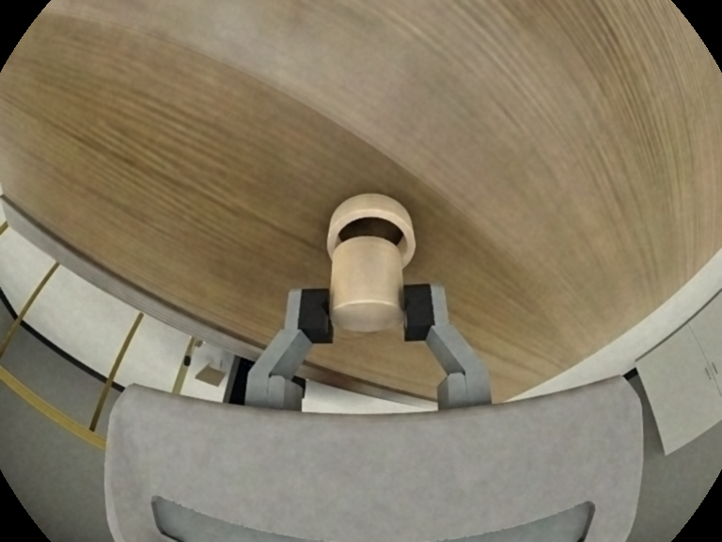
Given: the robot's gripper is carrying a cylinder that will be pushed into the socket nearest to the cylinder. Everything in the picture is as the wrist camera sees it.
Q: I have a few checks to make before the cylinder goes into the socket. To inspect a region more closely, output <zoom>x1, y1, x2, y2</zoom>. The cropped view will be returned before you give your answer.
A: <zoom>270, 180, 430, 340</zoom>
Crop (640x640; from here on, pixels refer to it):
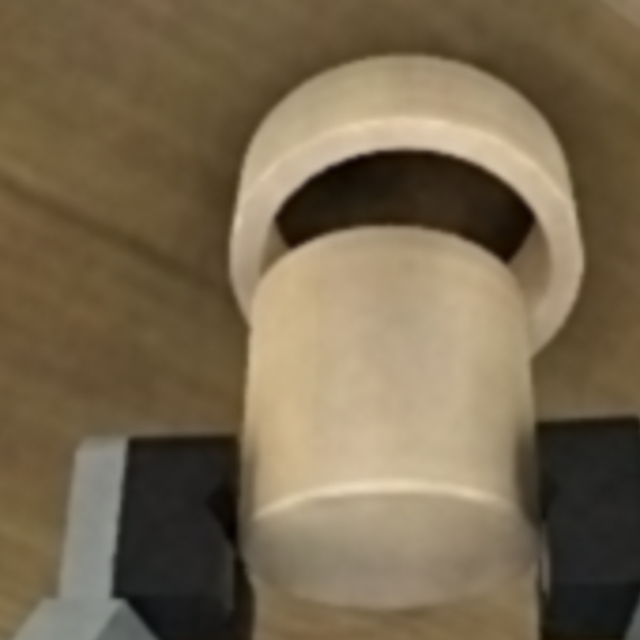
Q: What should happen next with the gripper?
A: Tilt the cylinder's tail end 13° closer to the camera, pivoting on its leading end. Move the cylinder 2 mm right. Then slide it straight in.
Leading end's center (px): [388, 308]
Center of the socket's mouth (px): [405, 272]
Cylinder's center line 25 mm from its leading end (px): [390, 519]
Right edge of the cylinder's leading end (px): [522, 307]
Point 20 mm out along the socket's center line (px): [406, 399]
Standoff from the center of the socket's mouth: 7 mm
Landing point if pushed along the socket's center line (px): [388, 266]
